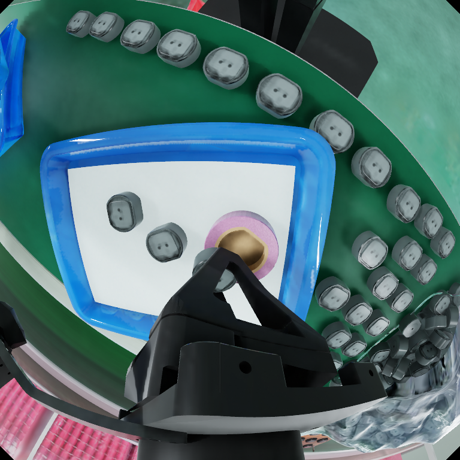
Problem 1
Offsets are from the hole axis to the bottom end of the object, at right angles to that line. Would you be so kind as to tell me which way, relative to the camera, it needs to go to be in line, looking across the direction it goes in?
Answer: Toward the camera

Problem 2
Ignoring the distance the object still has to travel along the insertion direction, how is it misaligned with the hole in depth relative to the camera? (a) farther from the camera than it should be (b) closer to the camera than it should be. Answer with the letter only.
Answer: a

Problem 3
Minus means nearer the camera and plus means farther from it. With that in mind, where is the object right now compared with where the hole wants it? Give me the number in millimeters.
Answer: +9.9 mm

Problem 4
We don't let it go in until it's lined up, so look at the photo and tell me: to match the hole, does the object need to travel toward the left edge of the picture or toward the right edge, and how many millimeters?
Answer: Toward the right edge, 14.7 mm

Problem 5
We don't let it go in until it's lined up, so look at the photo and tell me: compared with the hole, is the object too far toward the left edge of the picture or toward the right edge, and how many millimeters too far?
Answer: Toward the left edge, 14.7 mm

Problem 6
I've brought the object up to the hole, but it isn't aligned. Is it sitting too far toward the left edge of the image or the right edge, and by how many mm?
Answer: The left edge, 14.7 mm

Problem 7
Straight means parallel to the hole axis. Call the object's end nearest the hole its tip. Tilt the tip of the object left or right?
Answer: Right

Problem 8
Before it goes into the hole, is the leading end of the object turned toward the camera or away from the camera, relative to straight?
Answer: toward

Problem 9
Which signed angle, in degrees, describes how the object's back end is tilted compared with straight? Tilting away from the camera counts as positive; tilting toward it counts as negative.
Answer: +9°

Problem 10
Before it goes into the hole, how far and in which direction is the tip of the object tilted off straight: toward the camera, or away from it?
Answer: 9° toward the camera
